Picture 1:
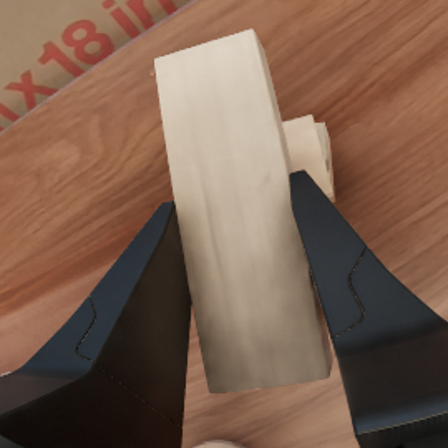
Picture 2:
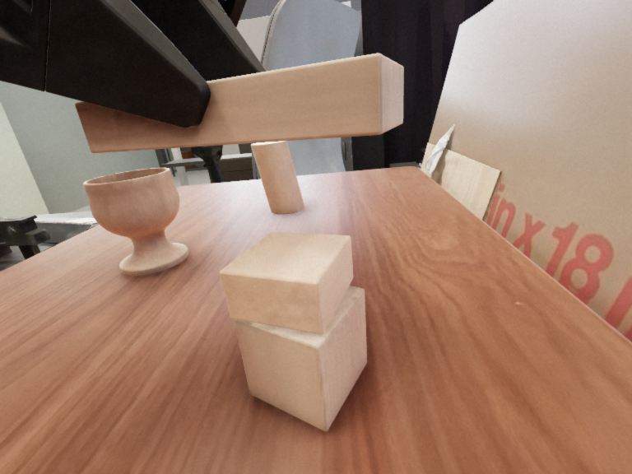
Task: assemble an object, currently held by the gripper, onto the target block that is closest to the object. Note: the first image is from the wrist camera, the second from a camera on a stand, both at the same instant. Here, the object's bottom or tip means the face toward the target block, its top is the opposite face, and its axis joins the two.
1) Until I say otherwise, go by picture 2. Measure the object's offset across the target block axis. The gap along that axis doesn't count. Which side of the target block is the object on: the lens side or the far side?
the far side

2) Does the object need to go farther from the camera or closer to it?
Closer to the camera, by 16.0 mm.

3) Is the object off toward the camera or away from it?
away

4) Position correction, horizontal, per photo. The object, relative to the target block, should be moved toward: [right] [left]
Right

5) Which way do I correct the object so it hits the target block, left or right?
right
